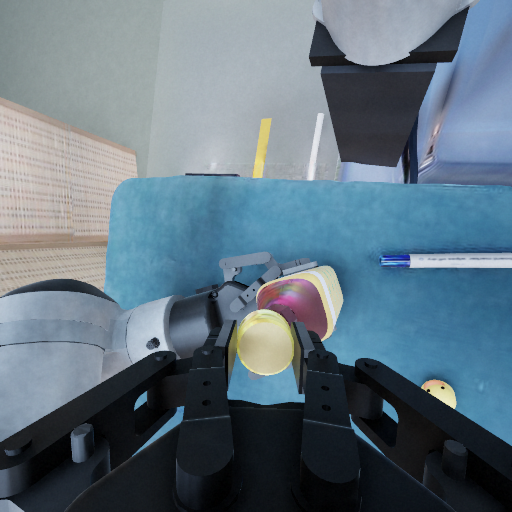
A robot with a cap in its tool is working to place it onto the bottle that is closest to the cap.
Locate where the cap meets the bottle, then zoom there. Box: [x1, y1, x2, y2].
[220, 290, 320, 390]
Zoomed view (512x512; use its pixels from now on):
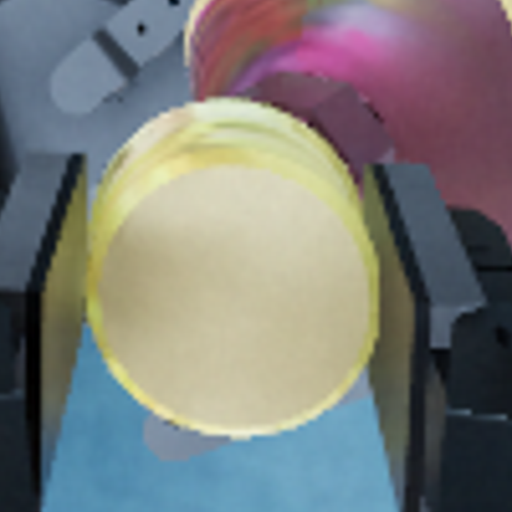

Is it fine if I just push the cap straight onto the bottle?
Not yet. Tilt the cap's rear end 20.8 degrees left, pivoting on its leading end. Then push it straight on.
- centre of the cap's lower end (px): [226, 233]
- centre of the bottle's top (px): [263, 197]
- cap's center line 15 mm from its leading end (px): [228, 273]
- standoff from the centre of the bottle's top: 16.1 mm
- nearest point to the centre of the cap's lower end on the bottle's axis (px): [221, 232]
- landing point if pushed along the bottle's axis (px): [268, 197]
